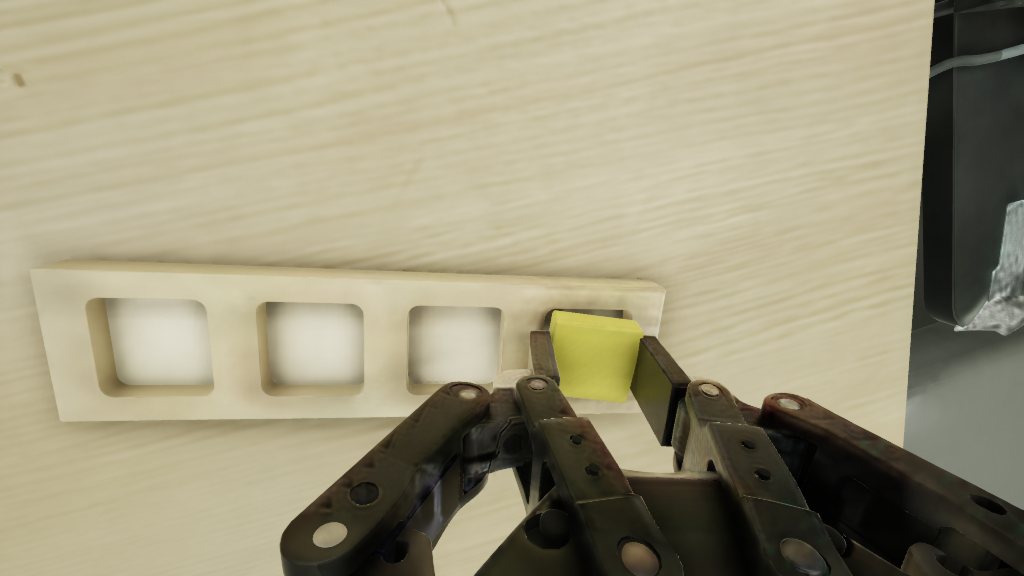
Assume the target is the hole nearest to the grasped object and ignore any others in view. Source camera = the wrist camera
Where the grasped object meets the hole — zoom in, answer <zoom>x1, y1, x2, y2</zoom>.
<zoom>490, 200, 690, 400</zoom>
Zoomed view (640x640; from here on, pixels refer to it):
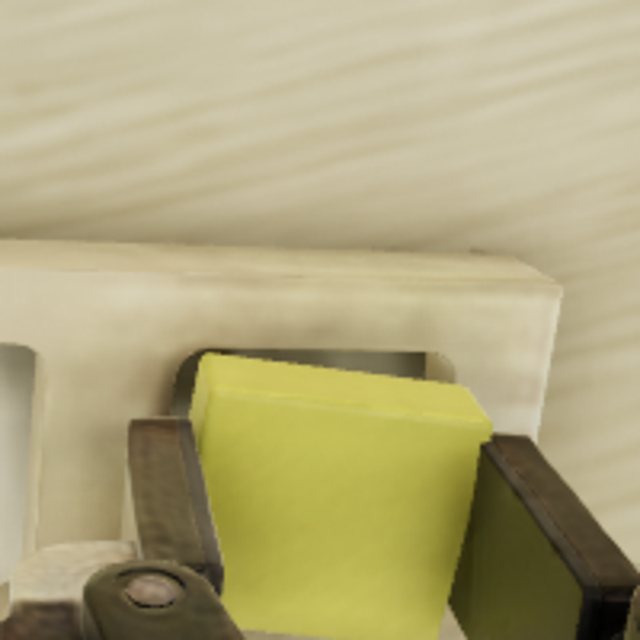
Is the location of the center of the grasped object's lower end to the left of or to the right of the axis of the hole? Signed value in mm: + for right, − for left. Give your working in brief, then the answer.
Leading end at (310, 481), hole at (304, 488)
Gap along the axis ≈ 5.8 mm
Pushed straight in, it lands at (295, 461)
Its miss has a component of 10.1 px left
Scale that way ≈ 7.9 px/mm
Offset = 10.1 / 7.9 = 1.3 mm
Answer: -1.3
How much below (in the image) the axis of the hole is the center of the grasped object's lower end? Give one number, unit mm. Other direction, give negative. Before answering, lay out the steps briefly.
Leading end at (310, 481), hole at (304, 488)
Gap along the axis ≈ 5.8 mm
Pushed straight in, it lands at (295, 461)
Its miss has a component of 27.6 px toward the top of the picture
Scale that way ≈ 7.57 px/mm
Offset = 27.6 / 7.57 = 3.6 mm
Answer: -3.6
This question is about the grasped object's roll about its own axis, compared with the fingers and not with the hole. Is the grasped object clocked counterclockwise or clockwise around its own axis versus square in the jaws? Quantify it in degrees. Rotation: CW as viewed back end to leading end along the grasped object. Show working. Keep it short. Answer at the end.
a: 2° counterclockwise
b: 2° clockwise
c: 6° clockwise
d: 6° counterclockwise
Across its leading end, its midline runs from (178, 464) to (440, 496)
Square in the fingers, that would run from (176, 476) to (442, 485)
So it's rolled about 6° clockwise
Answer: c
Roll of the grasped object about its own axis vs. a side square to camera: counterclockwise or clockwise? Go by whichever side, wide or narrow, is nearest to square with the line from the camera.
Clockwise
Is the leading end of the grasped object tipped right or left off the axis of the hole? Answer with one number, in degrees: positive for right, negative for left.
7
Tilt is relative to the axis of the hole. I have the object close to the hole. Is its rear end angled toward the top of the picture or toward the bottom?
Bottom
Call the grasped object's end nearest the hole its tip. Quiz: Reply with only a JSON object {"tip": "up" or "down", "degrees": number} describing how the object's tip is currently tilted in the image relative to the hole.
{"tip": "up", "degrees": 3}
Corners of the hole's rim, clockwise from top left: (177, 345), (461, 352), (420, 620), (149, 622)
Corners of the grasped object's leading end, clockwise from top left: (200, 349), (469, 383), (413, 604), (157, 574)
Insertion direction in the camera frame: [-0.15, -0.27, 0.95]
